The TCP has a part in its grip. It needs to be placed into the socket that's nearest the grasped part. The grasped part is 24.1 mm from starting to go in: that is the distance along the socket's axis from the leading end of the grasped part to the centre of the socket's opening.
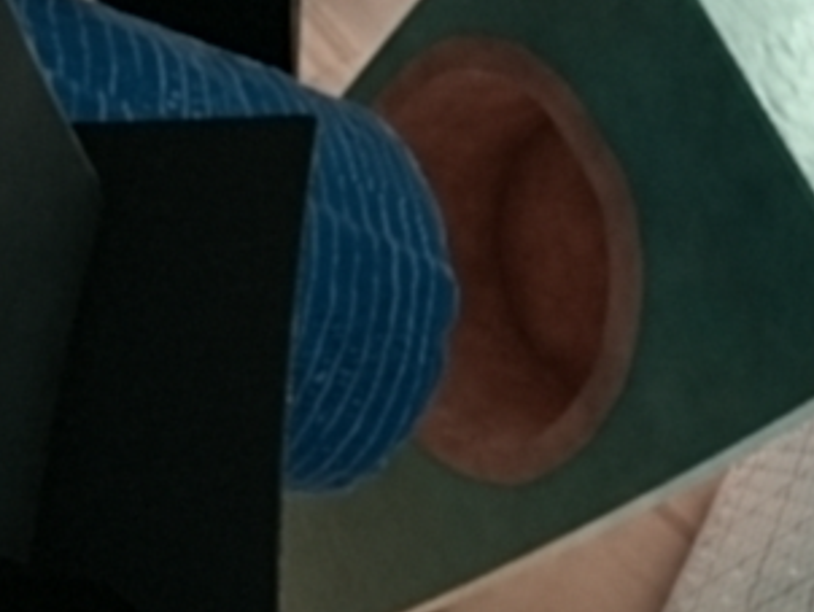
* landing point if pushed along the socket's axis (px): [476, 291]
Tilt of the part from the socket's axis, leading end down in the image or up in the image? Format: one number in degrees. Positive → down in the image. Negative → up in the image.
14
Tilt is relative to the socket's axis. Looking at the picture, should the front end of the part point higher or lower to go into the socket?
higher
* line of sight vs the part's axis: 55 deg
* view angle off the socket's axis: 49 deg
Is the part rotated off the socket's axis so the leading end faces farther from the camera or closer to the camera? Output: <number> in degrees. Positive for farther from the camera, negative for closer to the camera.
4
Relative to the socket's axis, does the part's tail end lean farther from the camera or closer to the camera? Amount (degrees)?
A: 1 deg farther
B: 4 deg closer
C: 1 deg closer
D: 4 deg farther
B
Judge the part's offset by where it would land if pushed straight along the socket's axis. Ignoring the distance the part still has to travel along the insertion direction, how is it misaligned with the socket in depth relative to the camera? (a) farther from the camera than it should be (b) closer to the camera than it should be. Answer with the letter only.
b
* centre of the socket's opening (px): [463, 260]
